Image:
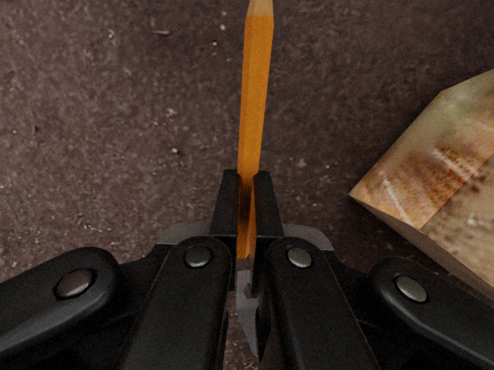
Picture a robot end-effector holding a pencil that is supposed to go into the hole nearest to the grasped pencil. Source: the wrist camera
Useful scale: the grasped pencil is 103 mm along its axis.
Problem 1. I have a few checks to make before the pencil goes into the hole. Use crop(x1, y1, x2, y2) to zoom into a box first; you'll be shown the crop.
crop(200, 180, 330, 310)
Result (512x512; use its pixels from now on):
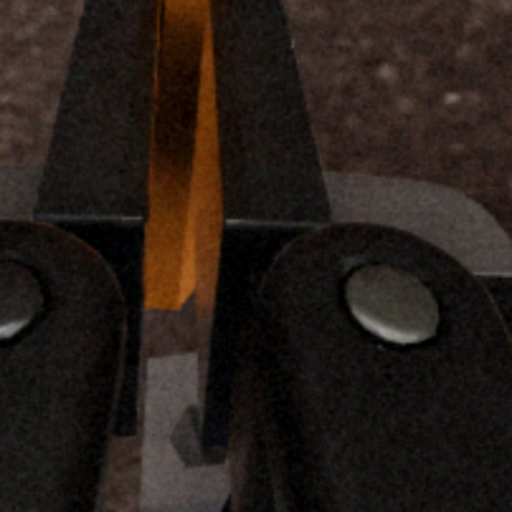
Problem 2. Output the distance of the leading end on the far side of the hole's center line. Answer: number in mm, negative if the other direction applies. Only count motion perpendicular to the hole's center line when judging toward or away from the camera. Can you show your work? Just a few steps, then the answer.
Leading end at (162, 286), hole at (205, 433)
Gap along the axis ≈ 25.9 mm
Pushed straight in, it lands at (202, 418)
Its miss has a component of 15.3 px to the far side
Scale that way ≈ 6.69 px/mm
Offset = 15.3 / 6.69 = 2.3 mm
=> 2.3
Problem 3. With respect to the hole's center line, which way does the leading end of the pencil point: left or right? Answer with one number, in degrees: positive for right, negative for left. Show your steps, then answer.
Leading end at (162, 286)
30 mm back along its center line: (178, 81)
If it were straight, that would be at (100, 84)
The difference has a component of 74.6 px right
At about 9.71 px/mm, that's 74.6 / 9.71 = 7.7 mm
Its tail end leans asin(7.7 / 30) = 15° that way, so its leading end points left
=> -15
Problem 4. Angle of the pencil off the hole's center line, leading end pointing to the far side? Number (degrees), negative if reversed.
4
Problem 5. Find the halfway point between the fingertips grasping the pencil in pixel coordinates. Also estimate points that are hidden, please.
(180, 47)
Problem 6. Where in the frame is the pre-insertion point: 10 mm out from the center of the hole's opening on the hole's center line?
(190, 386)
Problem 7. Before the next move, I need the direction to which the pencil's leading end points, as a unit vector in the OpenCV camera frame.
[-0.07, 0.87, 0.49]
